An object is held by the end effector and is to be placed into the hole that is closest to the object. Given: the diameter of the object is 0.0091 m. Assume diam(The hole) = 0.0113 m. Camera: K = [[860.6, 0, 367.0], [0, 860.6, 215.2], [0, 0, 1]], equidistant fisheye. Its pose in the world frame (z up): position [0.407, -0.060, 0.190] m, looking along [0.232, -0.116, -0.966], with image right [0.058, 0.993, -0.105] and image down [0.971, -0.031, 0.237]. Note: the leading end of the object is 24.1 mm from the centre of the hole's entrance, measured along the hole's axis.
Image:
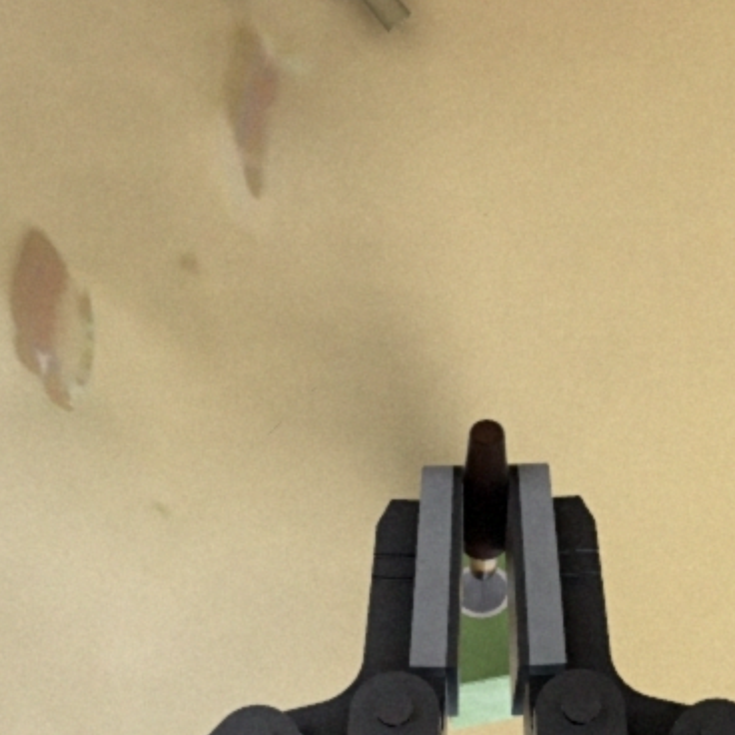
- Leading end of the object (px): [482, 569]
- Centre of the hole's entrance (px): [481, 590]
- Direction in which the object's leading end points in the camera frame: [0.09, 0.80, 0.60]
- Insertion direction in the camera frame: [0.09, 0.79, 0.61]
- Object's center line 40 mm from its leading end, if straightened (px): [486, 446]
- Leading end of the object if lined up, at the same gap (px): [482, 535]
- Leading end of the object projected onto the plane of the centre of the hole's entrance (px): [481, 621]

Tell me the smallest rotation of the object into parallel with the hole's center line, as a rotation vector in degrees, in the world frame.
[0, 1, 0]

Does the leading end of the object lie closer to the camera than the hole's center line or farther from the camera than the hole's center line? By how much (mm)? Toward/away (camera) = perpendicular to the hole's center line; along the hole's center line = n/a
Closer, 7.9 mm

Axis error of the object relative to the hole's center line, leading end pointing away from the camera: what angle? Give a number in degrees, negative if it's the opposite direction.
-1

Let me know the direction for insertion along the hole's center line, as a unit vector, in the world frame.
[0.91, -0.01, -0.41]

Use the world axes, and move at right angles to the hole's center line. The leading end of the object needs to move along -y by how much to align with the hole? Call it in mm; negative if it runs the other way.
0.0

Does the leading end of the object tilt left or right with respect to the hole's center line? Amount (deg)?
0°
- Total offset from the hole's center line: 7.9 mm
